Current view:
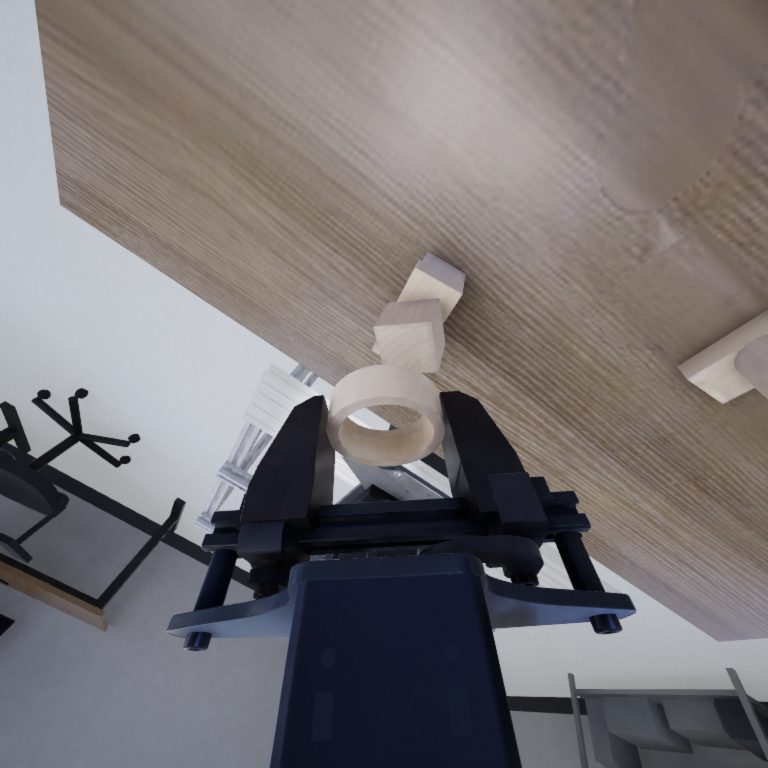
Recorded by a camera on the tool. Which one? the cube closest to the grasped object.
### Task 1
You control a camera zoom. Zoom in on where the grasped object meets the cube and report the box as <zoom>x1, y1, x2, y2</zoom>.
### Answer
<zoom>280, 270, 490, 480</zoom>
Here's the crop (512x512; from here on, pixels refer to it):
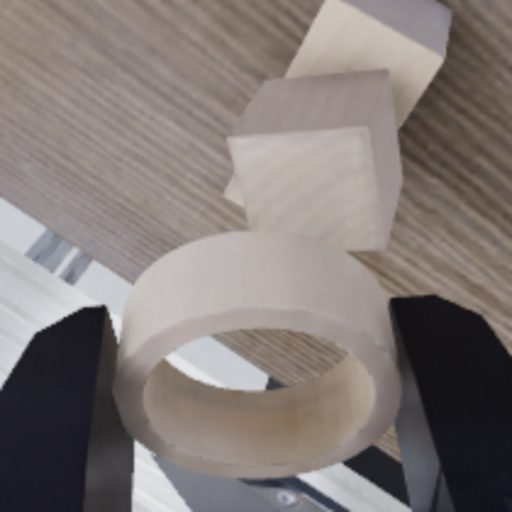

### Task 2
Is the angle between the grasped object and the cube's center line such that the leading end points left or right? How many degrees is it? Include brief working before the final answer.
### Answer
Leading end at (256, 327)
10 mm back along its center line: (258, 377)
If it were straight, that would be at (239, 369)
The difference has a component of 20.7 px right
At about 6.72 px/mm, that's 20.7 / 6.72 = 3.1 mm
Its tail end leans asin(3.1 / 10) = 18° that way, so its leading end points left
Answer: 18° left

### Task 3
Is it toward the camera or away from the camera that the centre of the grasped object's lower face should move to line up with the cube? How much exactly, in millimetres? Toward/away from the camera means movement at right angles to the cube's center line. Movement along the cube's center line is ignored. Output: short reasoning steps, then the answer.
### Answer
Leading end at (256, 327), cube at (307, 195)
Gap along the axis ≈ 45.6 mm
Pushed straight on, it lands at (313, 187)
Its miss has a component of 10.0 px toward the camera
Scale that way ≈ 4.18 px/mm
Offset = 10.0 / 4.18 = 2.4 mm
Answer: 2.4 mm away

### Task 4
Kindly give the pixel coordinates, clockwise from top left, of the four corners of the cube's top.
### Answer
(224, 136), (371, 125), (386, 252), (252, 255)

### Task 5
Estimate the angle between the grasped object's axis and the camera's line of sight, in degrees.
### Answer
48

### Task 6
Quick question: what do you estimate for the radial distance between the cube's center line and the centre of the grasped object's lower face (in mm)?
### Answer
2.5
